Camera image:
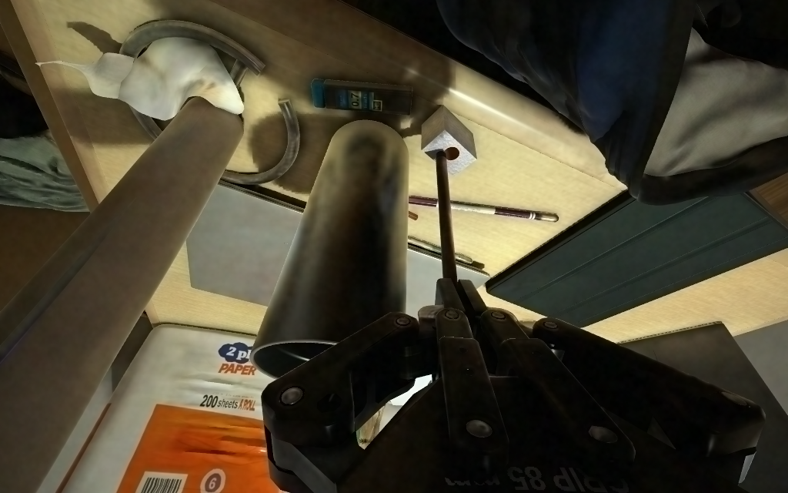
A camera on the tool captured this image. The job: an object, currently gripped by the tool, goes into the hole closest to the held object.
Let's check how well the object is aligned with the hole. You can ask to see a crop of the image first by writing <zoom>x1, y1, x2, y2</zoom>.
<zoom>400, 110, 500, 210</zoom>
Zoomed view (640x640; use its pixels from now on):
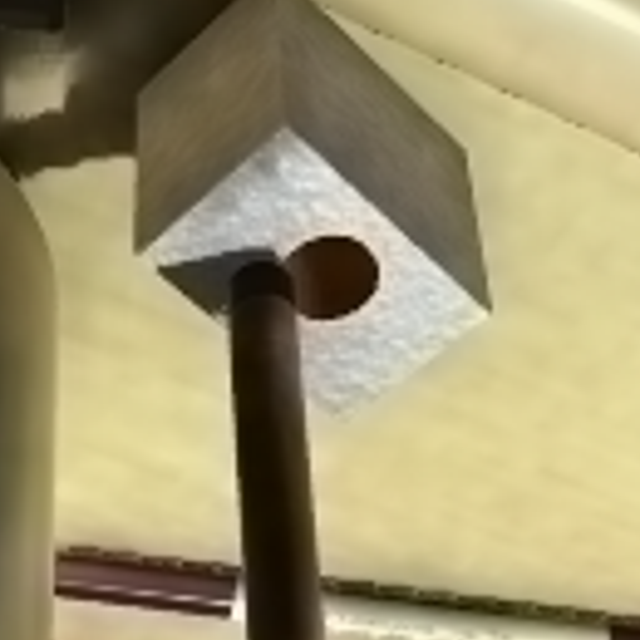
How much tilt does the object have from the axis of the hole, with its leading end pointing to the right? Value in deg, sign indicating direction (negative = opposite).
-1
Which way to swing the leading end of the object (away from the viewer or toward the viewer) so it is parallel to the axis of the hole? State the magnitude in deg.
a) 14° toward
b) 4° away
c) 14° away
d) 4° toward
b
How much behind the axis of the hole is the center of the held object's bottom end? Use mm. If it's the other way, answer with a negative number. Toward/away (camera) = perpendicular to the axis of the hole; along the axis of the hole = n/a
-1.9
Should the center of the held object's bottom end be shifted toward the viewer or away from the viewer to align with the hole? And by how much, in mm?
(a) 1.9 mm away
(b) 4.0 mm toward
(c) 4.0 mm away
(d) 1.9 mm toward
a
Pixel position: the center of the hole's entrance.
x=328, y=278
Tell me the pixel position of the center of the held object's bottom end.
x=259, y=283
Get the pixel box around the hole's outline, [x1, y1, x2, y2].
[278, 235, 379, 320]
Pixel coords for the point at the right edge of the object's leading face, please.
x=293, y=278
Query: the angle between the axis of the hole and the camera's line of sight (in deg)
35
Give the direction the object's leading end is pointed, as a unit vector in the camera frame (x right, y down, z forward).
[0.04, -0.82, 0.57]
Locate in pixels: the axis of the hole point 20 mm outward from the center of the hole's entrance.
x=337, y=385
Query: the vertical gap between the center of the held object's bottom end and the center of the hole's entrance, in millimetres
2.0
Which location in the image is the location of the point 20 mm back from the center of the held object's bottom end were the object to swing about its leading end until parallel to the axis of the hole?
x=264, y=390
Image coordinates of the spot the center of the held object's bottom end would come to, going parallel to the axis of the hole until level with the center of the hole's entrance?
x=259, y=272
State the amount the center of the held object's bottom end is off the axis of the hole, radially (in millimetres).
8.2
